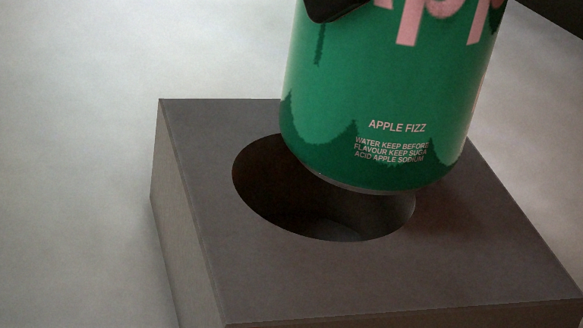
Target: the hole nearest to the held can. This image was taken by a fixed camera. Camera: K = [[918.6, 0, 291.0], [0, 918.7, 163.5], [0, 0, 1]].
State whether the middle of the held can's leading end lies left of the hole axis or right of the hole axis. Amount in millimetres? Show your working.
Lower end at [365, 149], hole at [324, 182]
Gap along the axis ≈ 9.4 mm
Pushed straight in, it lands at [359, 174]
Its miss has a component of 32.4 px right
Scale that way ≈ 3.18 px/mm
Offset = 32.4 / 3.18 = 10.2 mm
Final answer: Right, 10.2 mm

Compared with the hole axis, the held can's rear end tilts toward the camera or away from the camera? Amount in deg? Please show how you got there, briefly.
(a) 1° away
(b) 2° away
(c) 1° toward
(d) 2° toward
Lower end at [365, 149]
30 mm back along its center line: [384, 66]
If it were straight, that would be at [386, 65]
The difference has a component of 1.4 px toward the camera
At about 1.52 px/mm, that's 1.4 / 1.52 = 0.9 mm
Its rear end leans asin(0.9 / 30) = 2° that way, so its lower end points away from the camera
Final answer: d

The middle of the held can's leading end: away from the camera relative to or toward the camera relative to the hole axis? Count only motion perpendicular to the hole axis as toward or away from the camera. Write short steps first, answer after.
Lower end at [365, 149], hole at [324, 182]
Gap along the axis ≈ 9.4 mm
Pushed straight in, it lands at [359, 174]
Its miss has a component of 15.9 px away from the camera
Scale that way ≈ 1.76 px/mm
Offset = 15.9 / 1.76 = 9.0 mm
Final answer: Away

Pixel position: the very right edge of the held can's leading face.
[441, 166]

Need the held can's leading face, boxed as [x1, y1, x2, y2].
[289, 107, 440, 197]

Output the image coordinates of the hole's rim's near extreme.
[309, 237]

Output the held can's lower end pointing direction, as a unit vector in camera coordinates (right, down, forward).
[-0.14, 0.80, 0.58]
